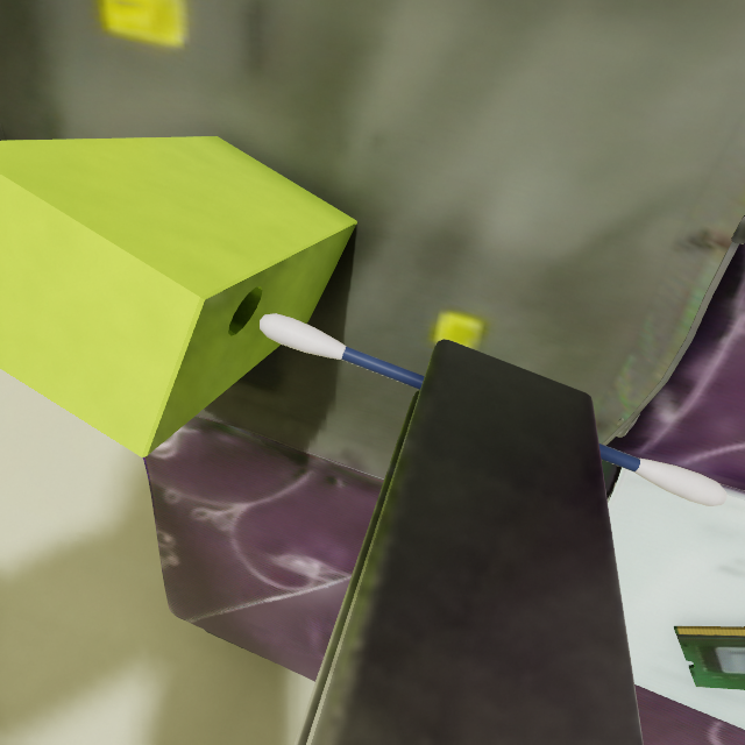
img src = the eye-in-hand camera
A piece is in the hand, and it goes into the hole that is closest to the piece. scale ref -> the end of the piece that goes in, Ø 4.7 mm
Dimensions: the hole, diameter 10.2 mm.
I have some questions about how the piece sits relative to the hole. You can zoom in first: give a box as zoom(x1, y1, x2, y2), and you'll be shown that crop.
zoom(140, 180, 420, 460)
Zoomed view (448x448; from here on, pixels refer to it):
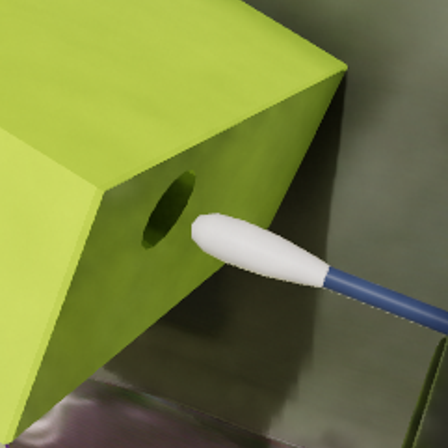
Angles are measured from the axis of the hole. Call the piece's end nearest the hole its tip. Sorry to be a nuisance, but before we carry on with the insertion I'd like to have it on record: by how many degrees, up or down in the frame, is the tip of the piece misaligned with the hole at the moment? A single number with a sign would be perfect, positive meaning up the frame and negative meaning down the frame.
-11°
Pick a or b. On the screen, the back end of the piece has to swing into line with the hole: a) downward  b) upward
a
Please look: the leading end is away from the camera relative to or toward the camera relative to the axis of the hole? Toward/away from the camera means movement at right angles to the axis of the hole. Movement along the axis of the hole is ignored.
Toward
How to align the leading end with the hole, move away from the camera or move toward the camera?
Away
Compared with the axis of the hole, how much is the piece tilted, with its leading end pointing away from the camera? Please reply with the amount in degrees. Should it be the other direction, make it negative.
1
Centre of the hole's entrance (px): (169,209)
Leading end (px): (191,224)
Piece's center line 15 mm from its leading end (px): (326,276)
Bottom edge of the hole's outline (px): (144,249)
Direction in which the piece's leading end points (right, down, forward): [-0.93, -0.36, 0.03]
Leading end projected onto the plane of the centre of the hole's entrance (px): (155,203)
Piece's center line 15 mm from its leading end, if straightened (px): (314,301)
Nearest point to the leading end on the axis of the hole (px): (202,230)
